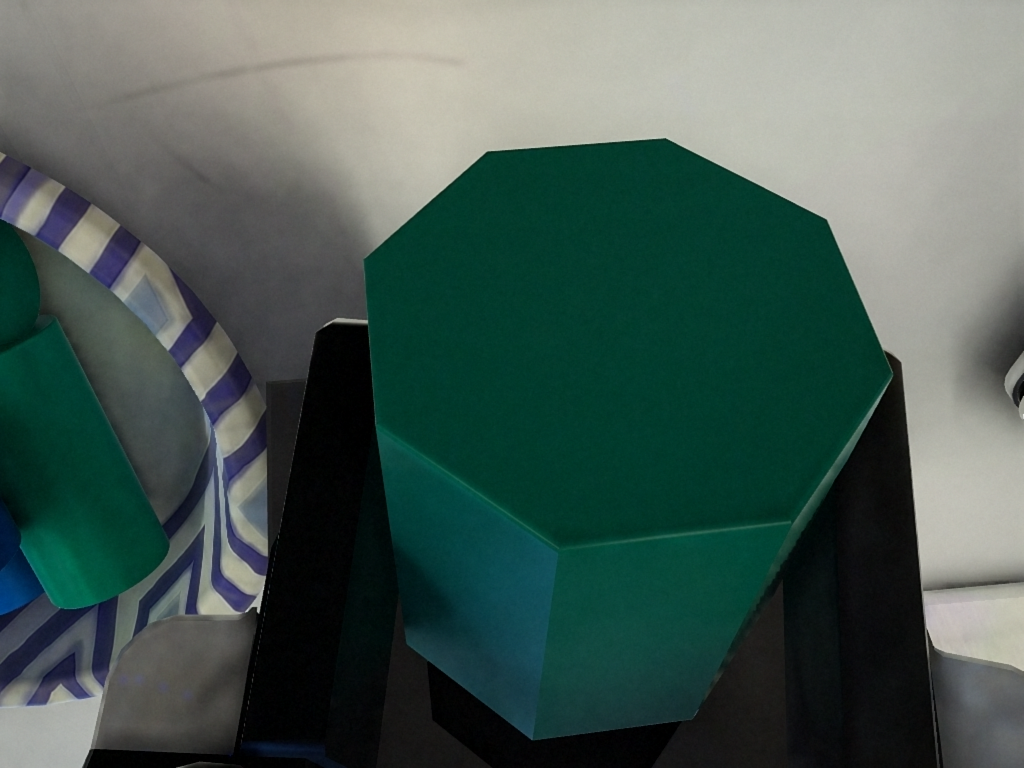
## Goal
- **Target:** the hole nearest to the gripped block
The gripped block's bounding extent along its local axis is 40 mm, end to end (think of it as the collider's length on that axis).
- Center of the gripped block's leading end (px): [578, 554]
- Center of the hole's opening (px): [561, 647]
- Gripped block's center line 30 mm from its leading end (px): [607, 388]
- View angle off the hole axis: 21 degrees
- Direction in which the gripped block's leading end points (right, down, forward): [-0.03, 0.58, 0.81]
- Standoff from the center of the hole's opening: 47.9 mm
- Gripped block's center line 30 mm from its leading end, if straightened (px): [616, 397]
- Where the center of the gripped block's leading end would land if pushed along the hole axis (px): [544, 697]
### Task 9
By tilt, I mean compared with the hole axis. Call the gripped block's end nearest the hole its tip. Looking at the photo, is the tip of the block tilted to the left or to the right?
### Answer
To the right.
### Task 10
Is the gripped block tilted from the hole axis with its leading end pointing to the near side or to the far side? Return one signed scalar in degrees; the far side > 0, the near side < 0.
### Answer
-1
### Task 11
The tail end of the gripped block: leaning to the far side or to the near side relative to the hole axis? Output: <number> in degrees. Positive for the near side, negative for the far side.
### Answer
-1
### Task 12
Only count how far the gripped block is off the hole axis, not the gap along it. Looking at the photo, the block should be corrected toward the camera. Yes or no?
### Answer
No
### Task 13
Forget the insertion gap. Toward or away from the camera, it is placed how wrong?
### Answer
Too much toward the camera
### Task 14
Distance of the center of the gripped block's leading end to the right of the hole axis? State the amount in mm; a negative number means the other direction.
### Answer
-0.7
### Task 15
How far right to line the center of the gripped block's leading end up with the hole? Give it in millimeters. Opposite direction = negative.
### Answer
0.7
